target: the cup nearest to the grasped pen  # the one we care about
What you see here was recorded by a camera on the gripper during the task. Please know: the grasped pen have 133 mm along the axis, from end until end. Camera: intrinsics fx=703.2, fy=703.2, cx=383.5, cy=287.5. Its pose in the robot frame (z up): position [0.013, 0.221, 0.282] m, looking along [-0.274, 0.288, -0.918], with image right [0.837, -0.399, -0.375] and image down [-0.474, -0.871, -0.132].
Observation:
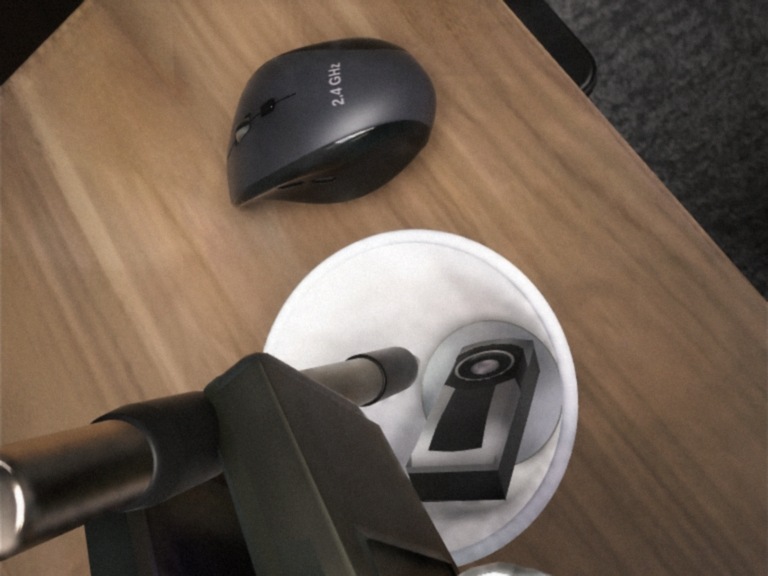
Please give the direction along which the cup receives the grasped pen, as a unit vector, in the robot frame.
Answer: [0.00, 0.00, -1.00]
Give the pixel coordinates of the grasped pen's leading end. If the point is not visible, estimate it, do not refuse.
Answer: (412,363)
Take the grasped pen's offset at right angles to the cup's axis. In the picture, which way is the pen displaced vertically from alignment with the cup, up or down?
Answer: Up
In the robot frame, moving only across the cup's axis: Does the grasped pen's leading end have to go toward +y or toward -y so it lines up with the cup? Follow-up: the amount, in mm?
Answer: 3.2 mm -y
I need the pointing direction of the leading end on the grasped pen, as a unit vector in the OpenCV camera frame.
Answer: [0.22, 0.04, 0.97]
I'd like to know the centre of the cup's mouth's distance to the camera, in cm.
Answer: 18.7 cm
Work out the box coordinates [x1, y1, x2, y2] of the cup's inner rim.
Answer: [265, 241, 561, 558]
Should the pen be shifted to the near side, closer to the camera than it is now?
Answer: No
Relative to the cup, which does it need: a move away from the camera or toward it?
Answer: away
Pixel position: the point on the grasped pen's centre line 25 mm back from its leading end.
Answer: (390,371)
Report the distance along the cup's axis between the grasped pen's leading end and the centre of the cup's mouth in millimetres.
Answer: 15.3 mm
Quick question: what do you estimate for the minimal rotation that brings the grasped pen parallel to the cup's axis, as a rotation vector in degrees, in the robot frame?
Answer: [-9, -6, 0]
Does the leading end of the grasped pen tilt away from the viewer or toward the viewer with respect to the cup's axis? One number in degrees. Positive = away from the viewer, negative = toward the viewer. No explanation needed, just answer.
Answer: 9
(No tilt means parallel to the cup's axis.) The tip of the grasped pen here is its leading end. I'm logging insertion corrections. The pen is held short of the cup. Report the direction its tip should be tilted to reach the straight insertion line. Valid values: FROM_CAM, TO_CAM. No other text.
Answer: TO_CAM
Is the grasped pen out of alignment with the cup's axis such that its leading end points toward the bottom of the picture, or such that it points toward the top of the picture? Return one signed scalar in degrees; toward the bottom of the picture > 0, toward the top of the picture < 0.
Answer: -5
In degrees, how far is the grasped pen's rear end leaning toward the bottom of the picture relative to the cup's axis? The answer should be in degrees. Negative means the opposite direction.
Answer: 5
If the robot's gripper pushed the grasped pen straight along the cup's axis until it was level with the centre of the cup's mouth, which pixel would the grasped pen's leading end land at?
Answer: (432,365)
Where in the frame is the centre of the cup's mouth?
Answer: (401,394)
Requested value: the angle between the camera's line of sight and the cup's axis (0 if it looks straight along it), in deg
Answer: 21
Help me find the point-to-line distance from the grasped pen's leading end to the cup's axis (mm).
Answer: 11.4
